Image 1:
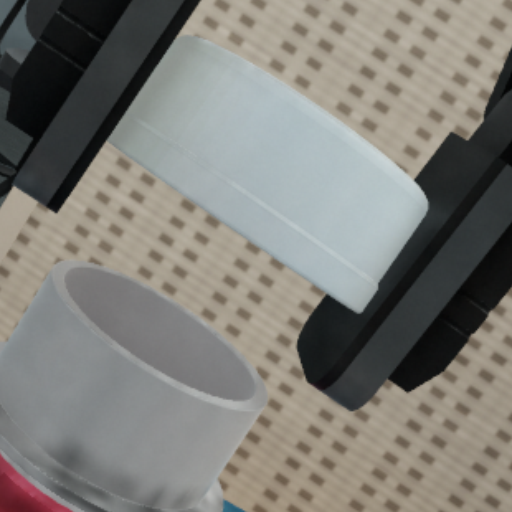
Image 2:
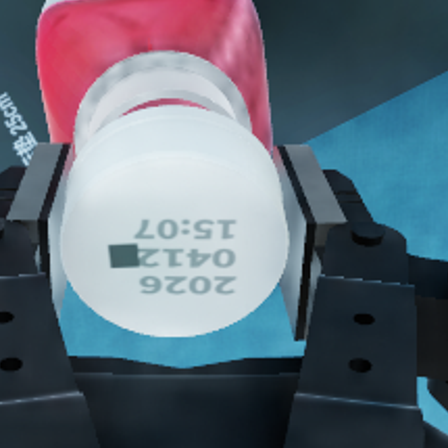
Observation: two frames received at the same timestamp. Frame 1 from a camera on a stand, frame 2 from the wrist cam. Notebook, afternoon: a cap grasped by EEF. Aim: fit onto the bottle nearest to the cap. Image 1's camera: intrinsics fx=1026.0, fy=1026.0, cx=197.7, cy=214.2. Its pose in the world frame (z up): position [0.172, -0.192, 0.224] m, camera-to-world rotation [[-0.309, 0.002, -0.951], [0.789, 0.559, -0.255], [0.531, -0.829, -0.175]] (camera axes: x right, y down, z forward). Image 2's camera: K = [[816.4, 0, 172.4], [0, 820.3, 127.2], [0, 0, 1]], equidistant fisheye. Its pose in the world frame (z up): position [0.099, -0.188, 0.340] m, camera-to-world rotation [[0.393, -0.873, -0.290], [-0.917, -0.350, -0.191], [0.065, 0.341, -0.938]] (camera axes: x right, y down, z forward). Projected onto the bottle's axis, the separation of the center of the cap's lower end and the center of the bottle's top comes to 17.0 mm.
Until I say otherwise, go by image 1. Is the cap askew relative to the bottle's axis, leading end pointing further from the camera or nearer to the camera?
Nearer

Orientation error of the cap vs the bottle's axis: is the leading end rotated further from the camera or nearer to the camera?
Nearer

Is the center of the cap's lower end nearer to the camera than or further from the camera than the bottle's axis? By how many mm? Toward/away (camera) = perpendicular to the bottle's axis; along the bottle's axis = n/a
0.4 mm nearer

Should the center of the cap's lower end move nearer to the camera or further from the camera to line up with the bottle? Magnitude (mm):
0.4 mm further

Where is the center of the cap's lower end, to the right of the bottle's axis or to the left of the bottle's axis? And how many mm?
0.1 mm right

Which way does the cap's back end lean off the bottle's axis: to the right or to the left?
Right

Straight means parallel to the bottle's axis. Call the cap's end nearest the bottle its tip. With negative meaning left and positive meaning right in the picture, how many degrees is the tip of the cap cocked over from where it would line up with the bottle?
-1.6°
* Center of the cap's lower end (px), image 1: (231, 225)
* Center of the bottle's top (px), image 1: (162, 329)
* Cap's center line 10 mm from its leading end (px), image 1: (274, 162)
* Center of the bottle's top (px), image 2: (168, 167)
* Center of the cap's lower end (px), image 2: (173, 200)
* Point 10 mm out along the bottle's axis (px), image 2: (171, 187)
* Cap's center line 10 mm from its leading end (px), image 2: (173, 232)
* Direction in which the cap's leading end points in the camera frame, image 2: [-0.01, -0.48, 0.88]
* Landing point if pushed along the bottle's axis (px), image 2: (167, 165)
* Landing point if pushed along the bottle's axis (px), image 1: (162, 331)

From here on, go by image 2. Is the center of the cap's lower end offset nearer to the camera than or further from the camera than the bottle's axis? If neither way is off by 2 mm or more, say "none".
none

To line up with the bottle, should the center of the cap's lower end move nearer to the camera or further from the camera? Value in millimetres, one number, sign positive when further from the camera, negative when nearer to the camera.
0.4
